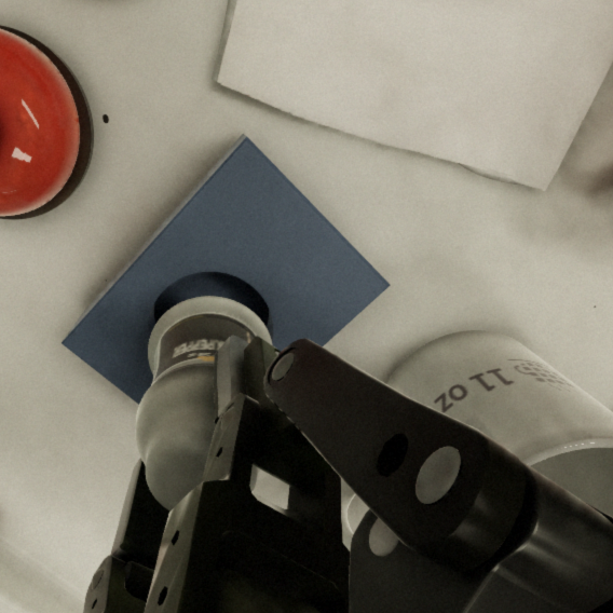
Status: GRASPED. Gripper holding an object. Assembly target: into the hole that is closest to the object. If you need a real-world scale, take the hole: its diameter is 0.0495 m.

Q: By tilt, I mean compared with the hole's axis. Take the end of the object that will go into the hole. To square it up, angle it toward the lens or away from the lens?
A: Away from the lens
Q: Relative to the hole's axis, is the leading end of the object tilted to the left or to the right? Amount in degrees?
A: right, 1°
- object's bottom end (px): (210, 353)
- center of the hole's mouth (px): (210, 332)
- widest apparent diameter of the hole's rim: 126 px
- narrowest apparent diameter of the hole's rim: 117 px
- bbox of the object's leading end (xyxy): [148, 295, 272, 405]
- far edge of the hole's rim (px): (207, 389)
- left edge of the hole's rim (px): (147, 329)
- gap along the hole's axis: 2.00 cm
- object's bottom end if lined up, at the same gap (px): (209, 353)
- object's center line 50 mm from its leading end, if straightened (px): (207, 425)
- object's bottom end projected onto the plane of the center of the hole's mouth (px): (211, 333)
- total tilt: 4°
